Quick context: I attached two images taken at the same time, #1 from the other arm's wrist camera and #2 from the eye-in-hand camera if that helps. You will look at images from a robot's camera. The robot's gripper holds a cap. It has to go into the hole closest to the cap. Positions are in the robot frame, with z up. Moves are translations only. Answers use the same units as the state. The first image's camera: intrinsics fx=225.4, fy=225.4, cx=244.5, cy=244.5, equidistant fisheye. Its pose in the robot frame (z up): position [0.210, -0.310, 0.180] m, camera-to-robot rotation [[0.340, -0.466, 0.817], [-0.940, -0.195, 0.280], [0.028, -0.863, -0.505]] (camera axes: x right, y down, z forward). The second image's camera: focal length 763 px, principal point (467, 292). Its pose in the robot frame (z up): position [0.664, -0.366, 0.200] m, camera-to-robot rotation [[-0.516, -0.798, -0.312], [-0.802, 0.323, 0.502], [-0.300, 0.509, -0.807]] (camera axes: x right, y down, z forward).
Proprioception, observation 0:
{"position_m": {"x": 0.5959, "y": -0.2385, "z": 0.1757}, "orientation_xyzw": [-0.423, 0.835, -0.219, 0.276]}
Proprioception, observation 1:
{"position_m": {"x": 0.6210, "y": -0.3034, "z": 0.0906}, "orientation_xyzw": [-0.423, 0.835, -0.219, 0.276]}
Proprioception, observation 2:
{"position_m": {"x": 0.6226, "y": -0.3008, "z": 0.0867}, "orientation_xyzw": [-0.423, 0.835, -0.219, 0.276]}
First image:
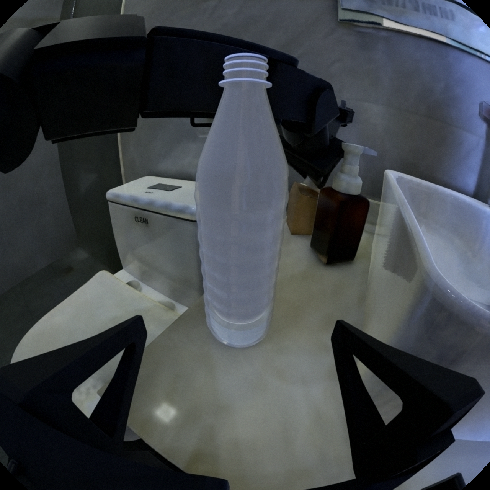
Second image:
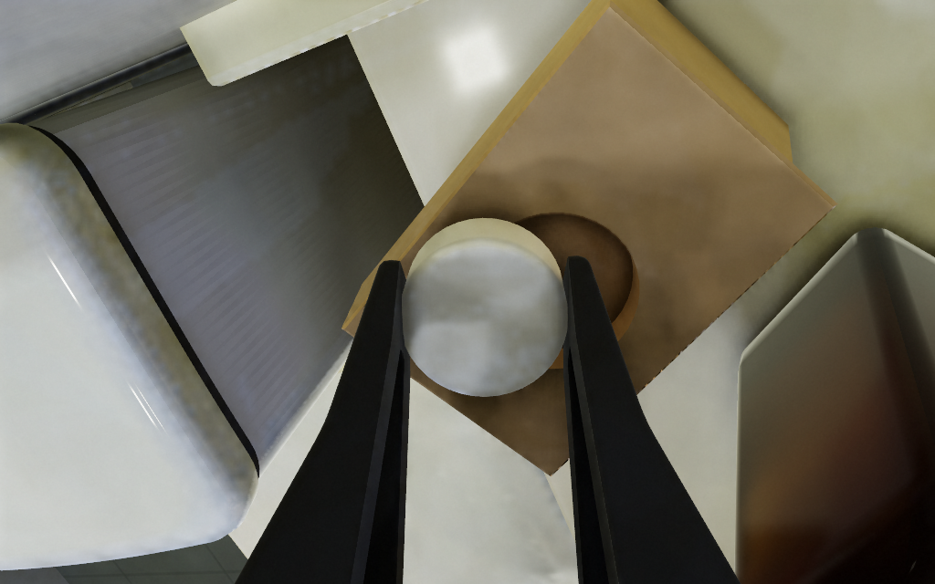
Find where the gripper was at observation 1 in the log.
{"x": 0.6210, "y": -0.3034, "z": 0.0906}
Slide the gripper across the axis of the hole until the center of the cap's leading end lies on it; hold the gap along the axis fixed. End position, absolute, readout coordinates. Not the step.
{"x": 0.6135, "y": -0.3109, "z": 0.0836}
